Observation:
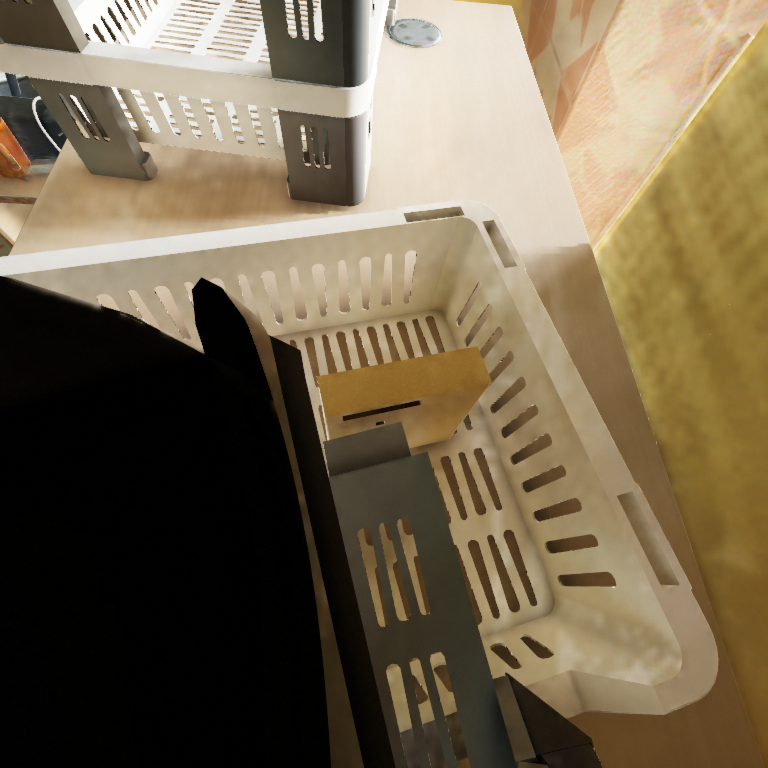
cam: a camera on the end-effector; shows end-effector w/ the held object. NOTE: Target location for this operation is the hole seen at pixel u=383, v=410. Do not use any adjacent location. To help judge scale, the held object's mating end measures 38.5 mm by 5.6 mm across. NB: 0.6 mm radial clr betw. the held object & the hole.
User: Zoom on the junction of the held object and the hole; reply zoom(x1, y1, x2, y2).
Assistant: zoom(140, 308, 600, 768)
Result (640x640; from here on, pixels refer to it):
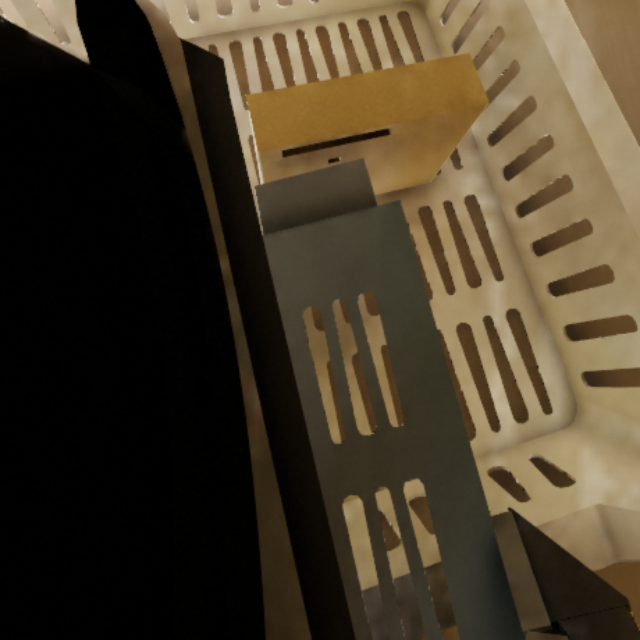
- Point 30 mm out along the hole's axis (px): (360, 225)
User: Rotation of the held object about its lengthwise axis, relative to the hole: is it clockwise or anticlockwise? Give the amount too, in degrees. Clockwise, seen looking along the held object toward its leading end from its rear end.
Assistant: 9 deg anticlockwise
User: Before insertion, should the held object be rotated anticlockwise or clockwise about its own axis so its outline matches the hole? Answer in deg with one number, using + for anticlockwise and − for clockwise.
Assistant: -9
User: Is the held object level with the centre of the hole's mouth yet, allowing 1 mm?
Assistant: No
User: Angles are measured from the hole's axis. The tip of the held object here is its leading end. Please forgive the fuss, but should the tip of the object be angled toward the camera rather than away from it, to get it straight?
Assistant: No
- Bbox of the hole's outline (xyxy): [282, 127, 393, 157]
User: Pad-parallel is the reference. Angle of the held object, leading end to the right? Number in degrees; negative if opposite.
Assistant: 0
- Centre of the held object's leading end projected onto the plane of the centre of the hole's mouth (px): (304, 150)
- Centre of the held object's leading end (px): (310, 173)
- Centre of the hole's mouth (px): (338, 142)
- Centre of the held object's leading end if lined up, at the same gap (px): (344, 164)
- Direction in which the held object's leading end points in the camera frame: [-0.24, -0.91, 0.35]
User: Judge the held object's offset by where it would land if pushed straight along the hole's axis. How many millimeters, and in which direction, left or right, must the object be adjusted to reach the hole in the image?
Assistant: 12 mm, right
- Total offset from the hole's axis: 12 mm
